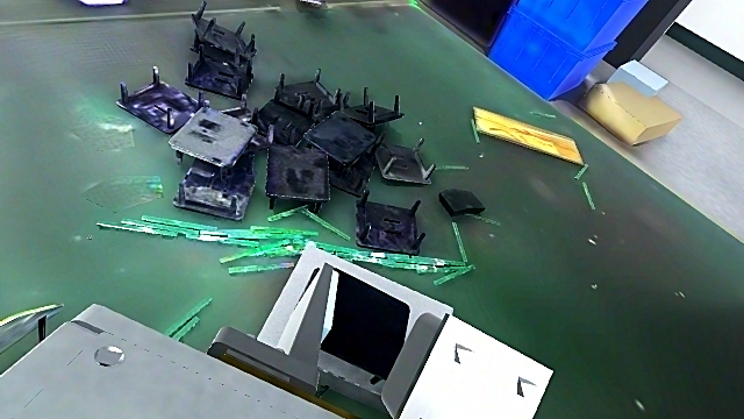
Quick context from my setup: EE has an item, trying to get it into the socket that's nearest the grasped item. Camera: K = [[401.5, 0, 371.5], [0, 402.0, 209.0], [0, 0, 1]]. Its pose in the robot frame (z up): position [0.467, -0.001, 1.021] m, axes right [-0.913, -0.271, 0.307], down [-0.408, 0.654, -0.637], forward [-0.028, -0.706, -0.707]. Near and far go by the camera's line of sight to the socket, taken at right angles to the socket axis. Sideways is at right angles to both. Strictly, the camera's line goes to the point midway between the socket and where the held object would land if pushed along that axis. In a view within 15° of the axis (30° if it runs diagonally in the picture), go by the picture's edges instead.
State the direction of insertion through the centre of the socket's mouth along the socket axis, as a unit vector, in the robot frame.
[0.00, 0.00, -1.00]

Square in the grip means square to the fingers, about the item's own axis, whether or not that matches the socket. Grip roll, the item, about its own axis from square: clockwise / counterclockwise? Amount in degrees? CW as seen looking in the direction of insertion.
Clockwise, 1°

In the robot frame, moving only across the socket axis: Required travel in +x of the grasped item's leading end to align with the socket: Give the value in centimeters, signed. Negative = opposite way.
+0.5

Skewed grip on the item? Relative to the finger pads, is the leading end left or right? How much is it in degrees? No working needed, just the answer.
Right, 3°

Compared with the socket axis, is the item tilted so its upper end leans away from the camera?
Yes

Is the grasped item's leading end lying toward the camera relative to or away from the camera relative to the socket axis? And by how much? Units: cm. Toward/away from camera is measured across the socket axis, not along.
Toward, 1.5 cm

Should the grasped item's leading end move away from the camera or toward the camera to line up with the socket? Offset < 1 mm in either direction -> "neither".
Away

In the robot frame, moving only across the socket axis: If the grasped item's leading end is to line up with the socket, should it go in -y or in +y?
-y

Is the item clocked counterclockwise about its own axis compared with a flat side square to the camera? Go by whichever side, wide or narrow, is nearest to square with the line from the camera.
Yes

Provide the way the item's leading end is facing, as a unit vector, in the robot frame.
[0.13, 0.07, -0.99]

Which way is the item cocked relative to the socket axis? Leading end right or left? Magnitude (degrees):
Left, 7°
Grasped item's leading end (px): (346,336)
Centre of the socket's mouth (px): (343,312)
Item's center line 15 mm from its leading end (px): (359,322)
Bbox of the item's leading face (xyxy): [296, 291, 389, 386]
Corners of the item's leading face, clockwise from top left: (319,291), (389,326), (375,386), (296,348)
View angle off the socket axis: 30°
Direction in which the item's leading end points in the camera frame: [-0.44, 0.62, 0.65]
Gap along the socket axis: 0.8 cm
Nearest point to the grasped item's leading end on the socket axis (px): (347,305)
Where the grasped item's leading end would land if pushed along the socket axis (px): (341,343)
